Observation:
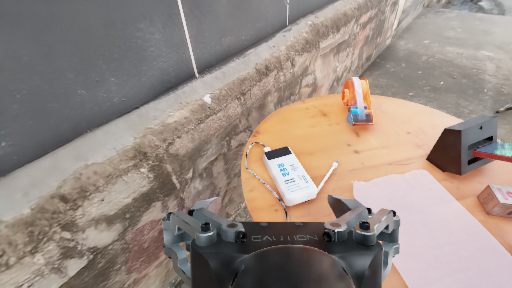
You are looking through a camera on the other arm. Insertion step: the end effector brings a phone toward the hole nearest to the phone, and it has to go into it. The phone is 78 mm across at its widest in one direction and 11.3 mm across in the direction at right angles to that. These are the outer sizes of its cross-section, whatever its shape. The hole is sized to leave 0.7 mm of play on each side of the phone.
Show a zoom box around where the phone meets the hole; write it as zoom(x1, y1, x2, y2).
zoom(412, 120, 512, 220)
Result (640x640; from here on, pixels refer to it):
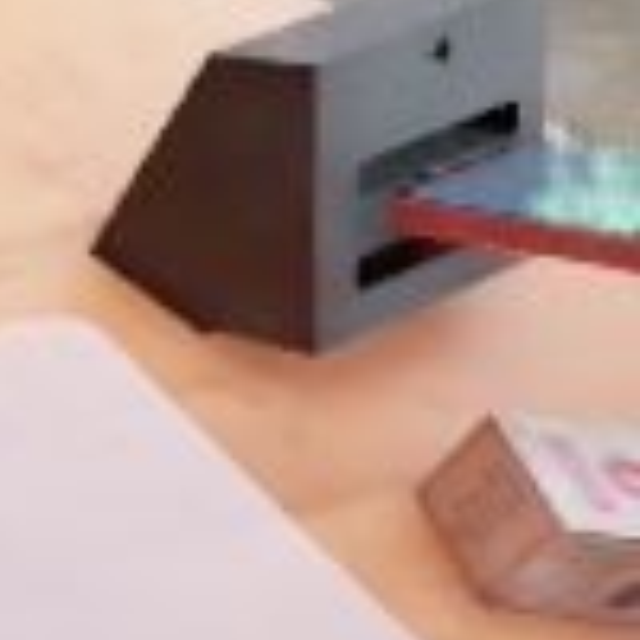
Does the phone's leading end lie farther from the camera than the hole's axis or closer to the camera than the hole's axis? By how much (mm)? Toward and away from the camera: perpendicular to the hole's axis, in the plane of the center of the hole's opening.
Unclear from this view: somewhere between 0 mm and 14 mm farther. I'd look again from closer, or from another side.
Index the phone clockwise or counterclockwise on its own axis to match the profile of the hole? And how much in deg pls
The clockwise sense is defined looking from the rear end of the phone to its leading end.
counterclockwise, 1°
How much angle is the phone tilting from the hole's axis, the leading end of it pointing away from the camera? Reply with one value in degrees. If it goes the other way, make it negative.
0
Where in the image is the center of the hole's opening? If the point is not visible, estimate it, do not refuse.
[439, 147]
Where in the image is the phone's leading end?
[449, 180]
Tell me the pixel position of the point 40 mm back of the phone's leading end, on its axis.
[607, 204]
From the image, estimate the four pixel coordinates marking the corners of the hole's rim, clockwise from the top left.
[357, 163], [519, 97], [517, 132], [357, 199]
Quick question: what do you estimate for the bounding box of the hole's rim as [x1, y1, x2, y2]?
[357, 97, 519, 199]
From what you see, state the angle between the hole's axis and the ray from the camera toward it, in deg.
63°
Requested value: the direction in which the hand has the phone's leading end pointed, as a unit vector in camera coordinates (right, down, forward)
[-0.31, -0.17, 0.93]
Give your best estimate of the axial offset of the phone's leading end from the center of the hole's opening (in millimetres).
3 mm
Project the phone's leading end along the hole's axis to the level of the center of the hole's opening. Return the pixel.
[438, 178]
